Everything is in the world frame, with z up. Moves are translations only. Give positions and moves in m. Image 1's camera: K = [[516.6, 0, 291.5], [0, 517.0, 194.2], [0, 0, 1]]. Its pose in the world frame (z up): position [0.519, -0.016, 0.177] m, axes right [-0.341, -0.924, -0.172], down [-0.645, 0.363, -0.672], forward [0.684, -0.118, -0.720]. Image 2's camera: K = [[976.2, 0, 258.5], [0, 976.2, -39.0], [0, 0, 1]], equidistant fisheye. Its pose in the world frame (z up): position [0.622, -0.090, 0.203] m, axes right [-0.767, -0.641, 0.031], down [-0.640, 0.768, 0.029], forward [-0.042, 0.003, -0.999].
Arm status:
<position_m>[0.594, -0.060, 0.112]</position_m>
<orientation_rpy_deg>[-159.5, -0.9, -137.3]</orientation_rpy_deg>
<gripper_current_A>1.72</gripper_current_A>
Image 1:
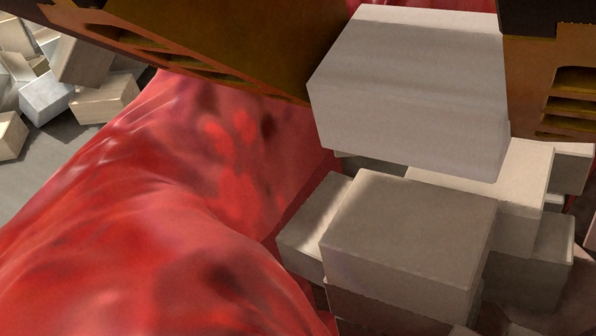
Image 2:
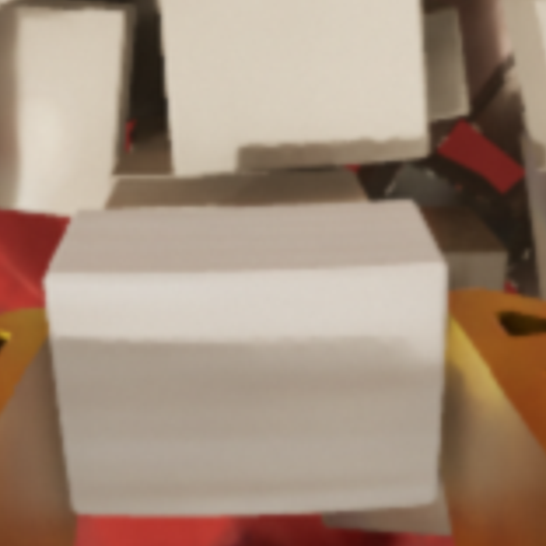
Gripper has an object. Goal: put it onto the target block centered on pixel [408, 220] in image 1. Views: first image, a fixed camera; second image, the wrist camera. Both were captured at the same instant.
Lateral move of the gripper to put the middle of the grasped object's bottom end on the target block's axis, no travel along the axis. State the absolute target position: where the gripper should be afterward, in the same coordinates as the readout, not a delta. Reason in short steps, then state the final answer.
Now at [0.594, -0.060, 0.112]
Move by [-0.004, 0.006, 0.000]
x: 0.594 - 0.004 = 0.590
y: -0.060 + 0.006 = -0.054
z: 0.112 + 0.000 = 0.112
=> [0.590, -0.054, 0.112]
